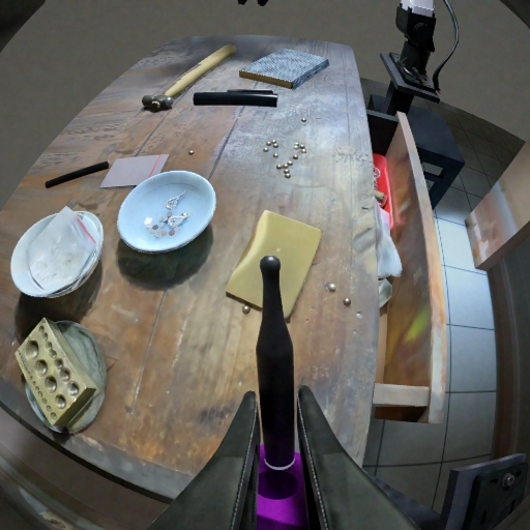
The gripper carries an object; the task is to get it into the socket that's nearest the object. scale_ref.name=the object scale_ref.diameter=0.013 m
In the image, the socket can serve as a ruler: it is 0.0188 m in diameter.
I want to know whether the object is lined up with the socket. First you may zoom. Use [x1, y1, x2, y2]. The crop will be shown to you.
[180, 350, 360, 530]
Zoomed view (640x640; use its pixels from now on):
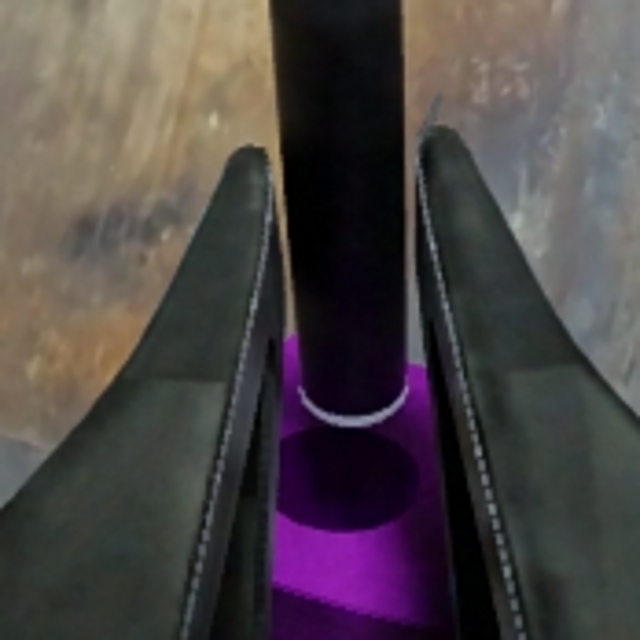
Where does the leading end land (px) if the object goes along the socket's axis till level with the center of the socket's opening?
(351, 423)
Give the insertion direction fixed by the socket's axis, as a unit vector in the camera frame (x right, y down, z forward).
[-0.06, 1.00, 0.01]
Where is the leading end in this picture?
(354, 397)
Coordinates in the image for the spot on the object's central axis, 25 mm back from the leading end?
(348, 255)
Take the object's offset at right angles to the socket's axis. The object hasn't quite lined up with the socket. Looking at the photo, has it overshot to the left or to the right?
It has overshot to the right.
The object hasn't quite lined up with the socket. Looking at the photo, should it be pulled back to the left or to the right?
It should be pulled back to the left.
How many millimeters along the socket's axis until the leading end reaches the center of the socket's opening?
4.7 mm
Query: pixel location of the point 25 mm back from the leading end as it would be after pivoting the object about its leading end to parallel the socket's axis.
(372, 237)
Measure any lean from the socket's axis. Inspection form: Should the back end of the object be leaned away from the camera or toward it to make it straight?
The back end should be leaned 8° away from the camera.
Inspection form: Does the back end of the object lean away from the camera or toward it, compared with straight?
The back end leans 8° toward the camera.
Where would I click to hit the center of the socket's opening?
(339, 476)
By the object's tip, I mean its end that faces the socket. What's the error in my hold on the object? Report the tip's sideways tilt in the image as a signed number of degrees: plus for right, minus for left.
6°
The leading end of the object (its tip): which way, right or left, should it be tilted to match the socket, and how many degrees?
Left, 6°
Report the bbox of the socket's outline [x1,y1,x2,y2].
[257, 426, 420, 532]
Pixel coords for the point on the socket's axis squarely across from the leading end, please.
(342, 450)
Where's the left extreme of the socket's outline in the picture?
(257, 467)
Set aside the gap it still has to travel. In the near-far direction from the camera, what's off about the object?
It's too far from the camera.
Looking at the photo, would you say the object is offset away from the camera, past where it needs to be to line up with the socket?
Yes
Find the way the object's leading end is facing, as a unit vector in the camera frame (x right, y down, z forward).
[0.06, 0.99, 0.14]
